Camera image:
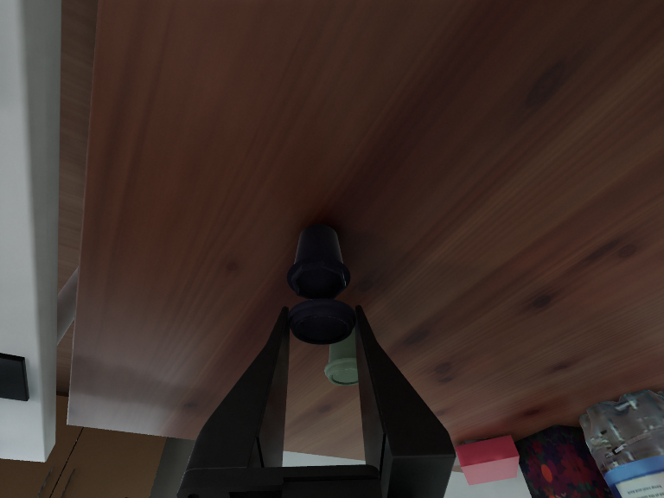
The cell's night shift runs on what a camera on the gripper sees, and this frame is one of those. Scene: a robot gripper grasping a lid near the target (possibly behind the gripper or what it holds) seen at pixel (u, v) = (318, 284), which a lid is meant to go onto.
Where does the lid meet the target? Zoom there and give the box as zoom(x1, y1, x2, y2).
zoom(250, 230, 390, 370)
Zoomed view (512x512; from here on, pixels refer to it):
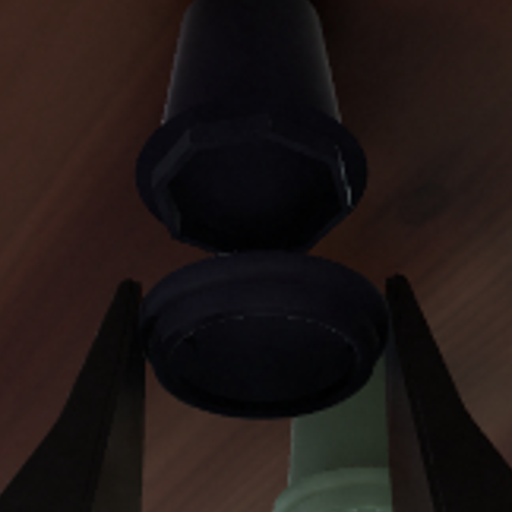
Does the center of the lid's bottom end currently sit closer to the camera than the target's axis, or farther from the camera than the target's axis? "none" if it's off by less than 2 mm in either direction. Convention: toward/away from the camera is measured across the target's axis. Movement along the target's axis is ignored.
farther
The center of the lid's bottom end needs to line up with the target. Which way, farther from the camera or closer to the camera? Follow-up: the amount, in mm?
closer, 5.1 mm
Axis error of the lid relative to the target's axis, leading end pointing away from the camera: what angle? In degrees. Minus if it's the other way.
-3
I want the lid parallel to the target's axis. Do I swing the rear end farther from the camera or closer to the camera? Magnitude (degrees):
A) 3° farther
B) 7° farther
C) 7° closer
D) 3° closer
D
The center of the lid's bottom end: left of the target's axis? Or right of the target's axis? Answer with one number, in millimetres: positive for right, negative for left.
1.7
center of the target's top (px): (251, 200)
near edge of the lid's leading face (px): (263, 249)
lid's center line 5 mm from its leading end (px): (264, 353)
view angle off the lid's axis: 58°
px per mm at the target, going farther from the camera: 4.3
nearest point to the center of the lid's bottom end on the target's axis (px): (251, 301)
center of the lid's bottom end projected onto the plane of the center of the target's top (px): (262, 222)
